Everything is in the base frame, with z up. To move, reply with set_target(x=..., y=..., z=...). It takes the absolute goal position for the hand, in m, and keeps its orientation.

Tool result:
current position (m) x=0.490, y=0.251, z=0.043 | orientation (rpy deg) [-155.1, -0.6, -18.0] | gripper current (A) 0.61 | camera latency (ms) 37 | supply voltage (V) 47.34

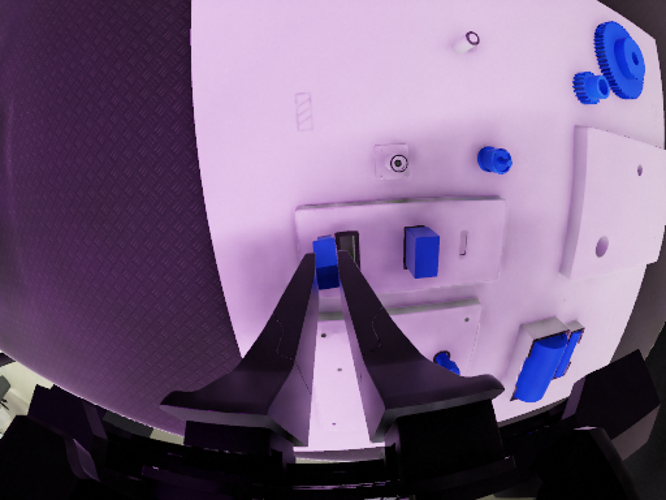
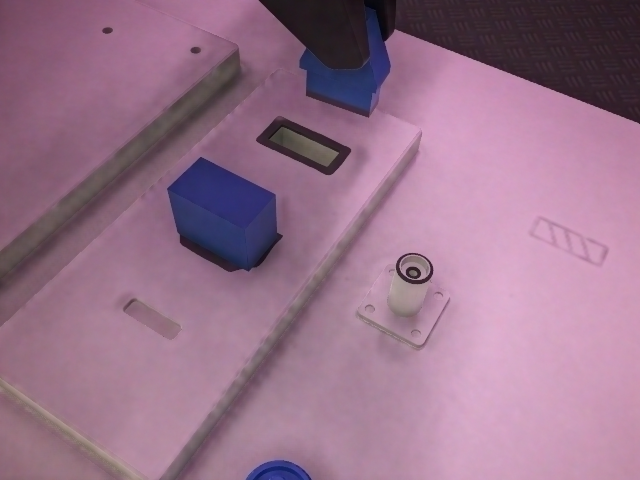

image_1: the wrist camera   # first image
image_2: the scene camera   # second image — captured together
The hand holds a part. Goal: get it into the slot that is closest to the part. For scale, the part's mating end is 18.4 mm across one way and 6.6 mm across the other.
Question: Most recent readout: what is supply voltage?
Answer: 47.34 V
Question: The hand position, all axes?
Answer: x=0.490, y=0.251, z=0.043
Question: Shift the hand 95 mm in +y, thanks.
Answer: set_target(x=0.490, y=0.346, z=0.043)
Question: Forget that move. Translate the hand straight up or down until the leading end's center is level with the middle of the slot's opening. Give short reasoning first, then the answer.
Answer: Now at x=0.490, y=0.251, z=0.043
Move by x=0.000, y=0.000, z=-0.011
x: 0.490 + 0.000 = 0.490
y: 0.251 + 0.000 = 0.251
z: 0.043 - 0.011 = 0.032
=> set_target(x=0.490, y=0.251, z=0.032)
